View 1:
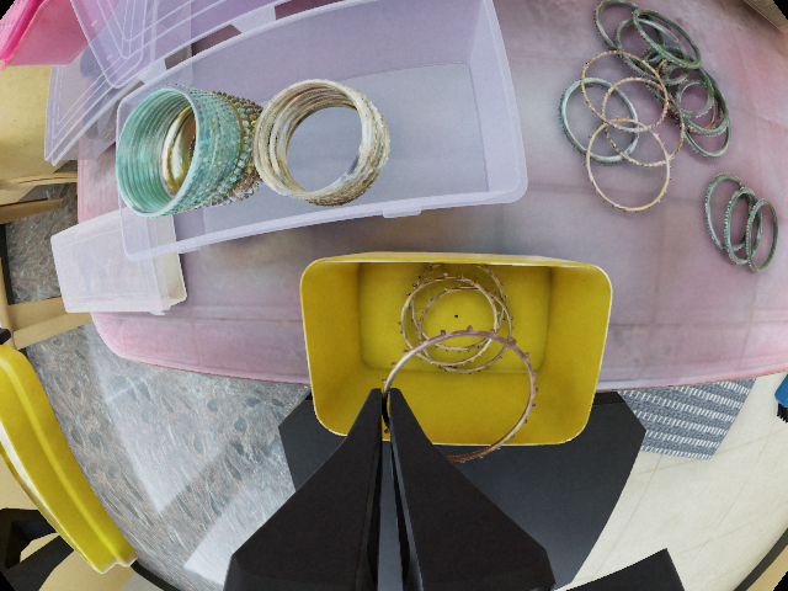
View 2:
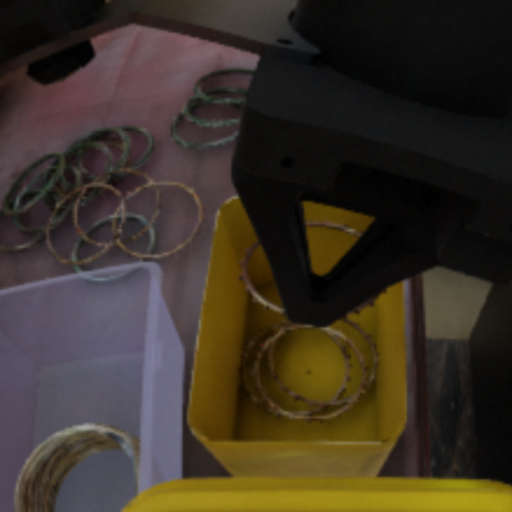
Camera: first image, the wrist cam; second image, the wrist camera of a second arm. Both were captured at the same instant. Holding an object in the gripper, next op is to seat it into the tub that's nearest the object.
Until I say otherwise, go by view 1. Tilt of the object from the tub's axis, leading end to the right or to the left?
left
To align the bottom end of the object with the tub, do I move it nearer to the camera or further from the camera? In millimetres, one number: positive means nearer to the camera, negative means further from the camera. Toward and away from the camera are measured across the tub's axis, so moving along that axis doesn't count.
6
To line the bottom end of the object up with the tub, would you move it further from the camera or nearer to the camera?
nearer
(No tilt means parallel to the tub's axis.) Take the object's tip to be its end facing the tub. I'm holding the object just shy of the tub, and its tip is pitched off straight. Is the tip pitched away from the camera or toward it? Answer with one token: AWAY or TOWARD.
TOWARD
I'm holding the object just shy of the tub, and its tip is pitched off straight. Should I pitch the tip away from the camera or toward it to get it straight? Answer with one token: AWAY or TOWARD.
AWAY
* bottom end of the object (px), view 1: [460, 401]
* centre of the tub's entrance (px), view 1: [455, 362]
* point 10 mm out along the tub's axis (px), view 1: [455, 373]
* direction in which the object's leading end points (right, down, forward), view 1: [-0.01, -0.27, 0.96]
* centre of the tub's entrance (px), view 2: [302, 302]
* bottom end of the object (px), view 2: [315, 268]
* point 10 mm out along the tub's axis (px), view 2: [301, 288]
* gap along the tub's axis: 21 mm
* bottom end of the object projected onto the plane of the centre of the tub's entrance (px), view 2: [316, 298]
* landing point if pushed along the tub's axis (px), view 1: [460, 375]
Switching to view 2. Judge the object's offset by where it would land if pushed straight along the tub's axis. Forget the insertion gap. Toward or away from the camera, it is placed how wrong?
Too far away from the camera
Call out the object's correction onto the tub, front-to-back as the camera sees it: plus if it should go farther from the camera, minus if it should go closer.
-2 mm
